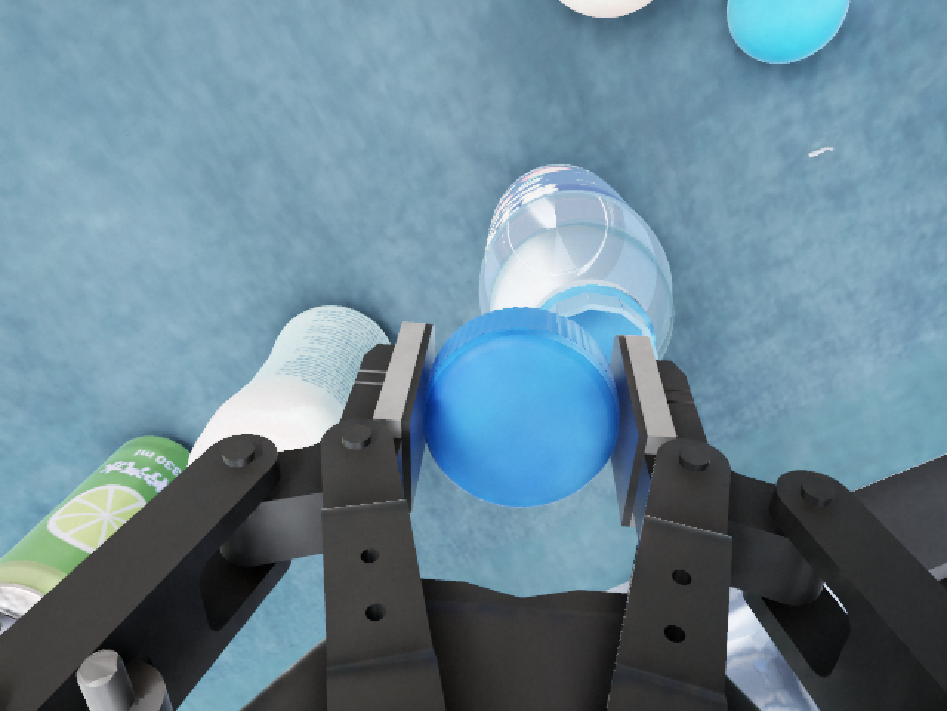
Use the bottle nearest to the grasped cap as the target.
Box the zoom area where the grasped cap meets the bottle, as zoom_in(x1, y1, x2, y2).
zoom_in(290, 120, 730, 560)
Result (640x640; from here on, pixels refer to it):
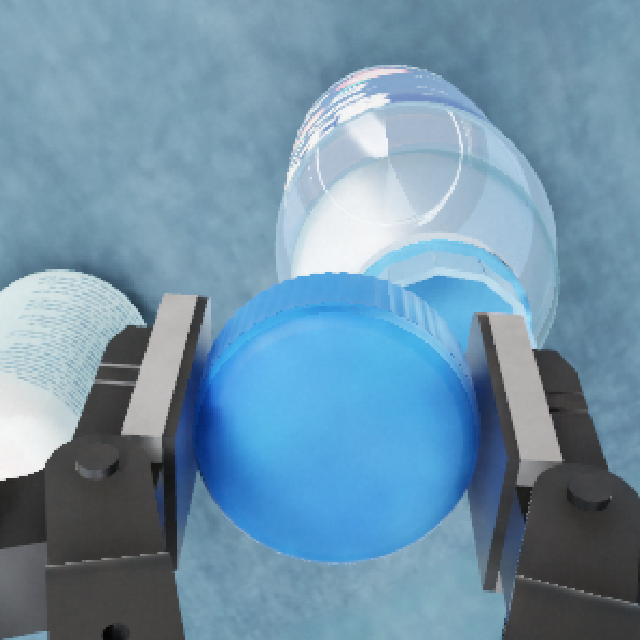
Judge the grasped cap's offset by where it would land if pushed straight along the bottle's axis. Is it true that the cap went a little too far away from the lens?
No
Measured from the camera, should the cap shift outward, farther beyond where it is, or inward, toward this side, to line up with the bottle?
Outward
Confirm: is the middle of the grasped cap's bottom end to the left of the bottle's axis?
yes
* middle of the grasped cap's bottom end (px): [335, 399]
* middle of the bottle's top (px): [442, 355]
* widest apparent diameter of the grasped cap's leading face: 271 px
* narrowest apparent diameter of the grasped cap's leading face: 246 px
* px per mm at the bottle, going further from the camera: 5.0
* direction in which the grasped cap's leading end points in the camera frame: [0.06, -0.36, 0.93]
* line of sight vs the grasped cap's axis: 24°
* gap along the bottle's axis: 4.22 cm
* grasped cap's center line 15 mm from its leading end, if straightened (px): [336, 442]
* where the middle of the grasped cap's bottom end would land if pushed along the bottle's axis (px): [332, 309]
